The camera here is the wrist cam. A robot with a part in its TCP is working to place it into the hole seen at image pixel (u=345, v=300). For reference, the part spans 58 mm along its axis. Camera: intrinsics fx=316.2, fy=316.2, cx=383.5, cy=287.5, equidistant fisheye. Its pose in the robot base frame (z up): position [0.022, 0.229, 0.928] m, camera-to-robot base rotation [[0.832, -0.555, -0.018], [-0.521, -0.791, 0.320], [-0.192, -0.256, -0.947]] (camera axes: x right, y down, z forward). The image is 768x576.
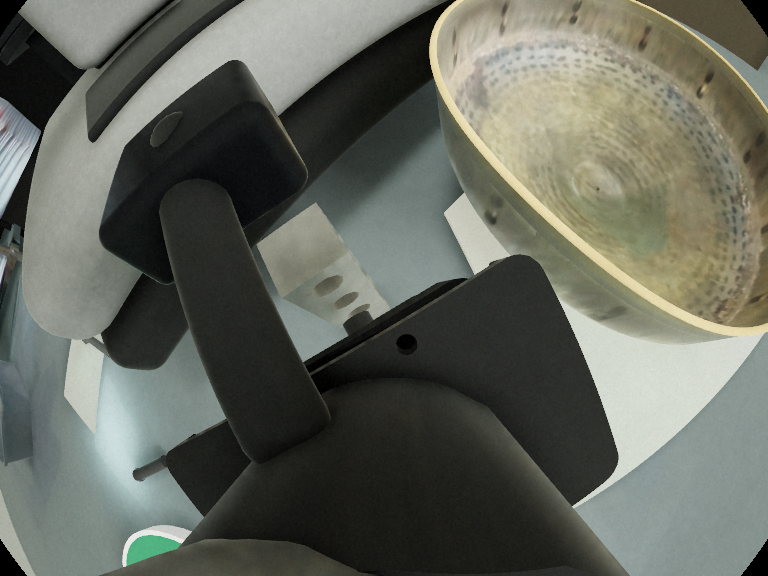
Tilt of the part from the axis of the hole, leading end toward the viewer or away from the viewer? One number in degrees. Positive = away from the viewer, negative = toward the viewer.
-3
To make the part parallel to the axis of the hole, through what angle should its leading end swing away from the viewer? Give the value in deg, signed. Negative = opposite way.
3
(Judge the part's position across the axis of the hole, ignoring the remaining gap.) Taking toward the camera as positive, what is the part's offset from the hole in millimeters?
11.1 mm
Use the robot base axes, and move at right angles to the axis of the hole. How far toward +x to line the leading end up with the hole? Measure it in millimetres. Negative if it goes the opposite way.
-1.2
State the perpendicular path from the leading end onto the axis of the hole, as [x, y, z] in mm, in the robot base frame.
[-1.2, 0.0, -11.1]
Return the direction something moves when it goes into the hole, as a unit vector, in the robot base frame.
[0.00, 1.00, 0.00]
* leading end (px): (355,318)
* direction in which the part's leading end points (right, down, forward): [-0.51, -0.82, 0.28]
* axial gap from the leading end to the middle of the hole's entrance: 15.6 mm
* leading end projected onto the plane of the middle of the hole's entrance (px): (341,295)
